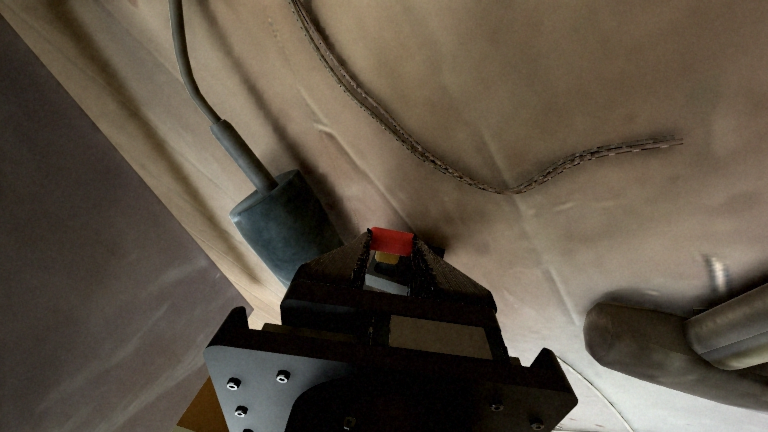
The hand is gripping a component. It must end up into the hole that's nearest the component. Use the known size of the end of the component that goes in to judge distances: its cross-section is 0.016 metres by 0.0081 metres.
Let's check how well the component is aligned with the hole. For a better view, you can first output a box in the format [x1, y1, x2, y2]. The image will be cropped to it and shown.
[350, 210, 450, 310]
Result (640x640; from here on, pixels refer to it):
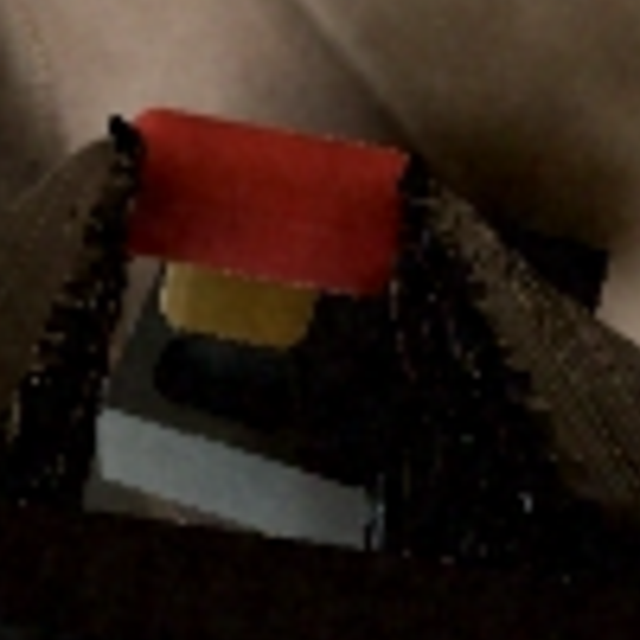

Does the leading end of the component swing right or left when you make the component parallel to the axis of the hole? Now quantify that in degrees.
right, 6°

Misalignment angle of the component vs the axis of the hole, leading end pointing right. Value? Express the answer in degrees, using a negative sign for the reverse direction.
-6

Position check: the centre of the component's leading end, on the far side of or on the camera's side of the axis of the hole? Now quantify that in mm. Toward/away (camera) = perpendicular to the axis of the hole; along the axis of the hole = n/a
far side, 2.0 mm

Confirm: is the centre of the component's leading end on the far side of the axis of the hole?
yes

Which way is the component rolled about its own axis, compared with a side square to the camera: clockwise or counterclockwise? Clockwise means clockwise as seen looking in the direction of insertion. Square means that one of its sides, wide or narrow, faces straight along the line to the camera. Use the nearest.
counterclockwise

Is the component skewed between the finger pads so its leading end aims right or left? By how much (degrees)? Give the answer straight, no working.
0°

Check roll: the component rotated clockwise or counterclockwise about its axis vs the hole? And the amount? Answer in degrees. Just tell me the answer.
counterclockwise, 12°

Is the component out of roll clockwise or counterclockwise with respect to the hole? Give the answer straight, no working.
counterclockwise

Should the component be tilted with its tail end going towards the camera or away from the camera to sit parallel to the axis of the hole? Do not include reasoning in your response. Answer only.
away

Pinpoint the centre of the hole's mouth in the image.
(227, 381)

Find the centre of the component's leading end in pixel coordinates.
(233, 315)

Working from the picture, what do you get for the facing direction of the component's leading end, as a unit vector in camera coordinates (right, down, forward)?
[-0.11, 0.59, 0.80]

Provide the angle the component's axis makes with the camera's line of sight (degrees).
28°

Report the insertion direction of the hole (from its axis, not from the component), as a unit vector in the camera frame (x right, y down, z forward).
[-0.01, 0.67, 0.74]

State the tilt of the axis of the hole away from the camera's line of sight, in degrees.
31°

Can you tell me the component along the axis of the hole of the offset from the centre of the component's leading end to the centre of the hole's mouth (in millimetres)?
10.6 mm

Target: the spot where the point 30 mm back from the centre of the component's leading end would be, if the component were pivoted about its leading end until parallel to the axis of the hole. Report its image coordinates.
(238, 143)

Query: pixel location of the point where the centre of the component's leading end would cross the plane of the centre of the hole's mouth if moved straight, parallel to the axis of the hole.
(232, 366)
